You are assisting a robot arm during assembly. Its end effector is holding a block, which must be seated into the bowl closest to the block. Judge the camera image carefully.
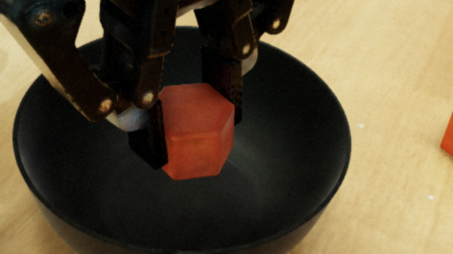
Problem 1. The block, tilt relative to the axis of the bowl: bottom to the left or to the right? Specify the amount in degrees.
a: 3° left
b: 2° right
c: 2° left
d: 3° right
d
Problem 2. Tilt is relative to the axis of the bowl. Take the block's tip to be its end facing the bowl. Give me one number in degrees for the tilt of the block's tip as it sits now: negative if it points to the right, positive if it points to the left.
-3°
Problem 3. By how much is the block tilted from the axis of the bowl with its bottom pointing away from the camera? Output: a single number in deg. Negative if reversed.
+2
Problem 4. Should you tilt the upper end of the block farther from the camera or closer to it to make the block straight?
farther
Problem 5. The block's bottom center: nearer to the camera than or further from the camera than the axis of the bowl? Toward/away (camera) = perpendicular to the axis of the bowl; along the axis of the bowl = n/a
nearer
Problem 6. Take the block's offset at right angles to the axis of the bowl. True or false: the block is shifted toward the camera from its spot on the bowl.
True
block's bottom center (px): (191, 151)
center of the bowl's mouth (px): (191, 118)
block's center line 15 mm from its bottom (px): (191, 129)
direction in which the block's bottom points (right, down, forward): [-0.11, 0.76, 0.65]
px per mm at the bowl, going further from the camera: 1.3
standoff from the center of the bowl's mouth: 7.1 mm
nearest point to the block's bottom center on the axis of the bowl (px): (191, 107)
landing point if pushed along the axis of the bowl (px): (190, 162)
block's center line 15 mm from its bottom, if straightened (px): (193, 128)
